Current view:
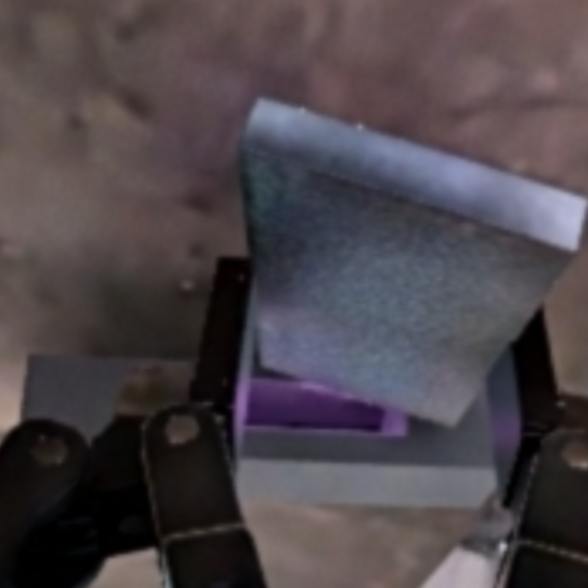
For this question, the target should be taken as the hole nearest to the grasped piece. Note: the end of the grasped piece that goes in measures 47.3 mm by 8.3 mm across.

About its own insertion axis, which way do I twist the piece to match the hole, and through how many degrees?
Counterclockwise, through 15 degrees.

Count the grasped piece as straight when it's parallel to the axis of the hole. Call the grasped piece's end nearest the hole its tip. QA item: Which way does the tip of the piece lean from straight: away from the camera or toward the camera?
The tip leans 5° away from the camera.

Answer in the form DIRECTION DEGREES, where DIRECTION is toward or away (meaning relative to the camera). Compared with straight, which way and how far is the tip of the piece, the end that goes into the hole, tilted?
away 5

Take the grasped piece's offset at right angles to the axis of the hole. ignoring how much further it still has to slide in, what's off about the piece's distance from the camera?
it's too far

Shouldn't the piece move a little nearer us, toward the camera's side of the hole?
Yes

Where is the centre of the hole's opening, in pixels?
(288, 405)

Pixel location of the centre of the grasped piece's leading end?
(362, 381)

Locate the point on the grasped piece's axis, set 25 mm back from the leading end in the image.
(370, 351)

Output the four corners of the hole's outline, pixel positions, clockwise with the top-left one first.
(187, 379), (392, 388), (391, 432), (183, 422)

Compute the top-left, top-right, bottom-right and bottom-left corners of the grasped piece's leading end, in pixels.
(271, 335), (462, 395), (453, 428), (260, 368)

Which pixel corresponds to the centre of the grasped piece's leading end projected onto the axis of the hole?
(288, 391)

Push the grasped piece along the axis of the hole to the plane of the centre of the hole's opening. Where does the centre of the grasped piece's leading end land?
(359, 396)
